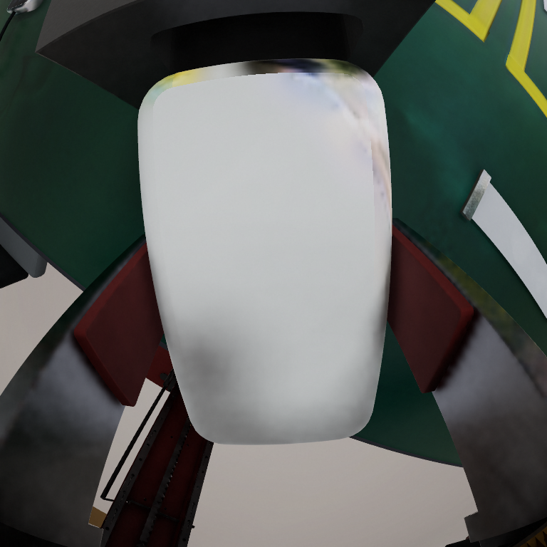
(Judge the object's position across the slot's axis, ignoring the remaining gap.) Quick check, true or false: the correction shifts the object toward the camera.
False
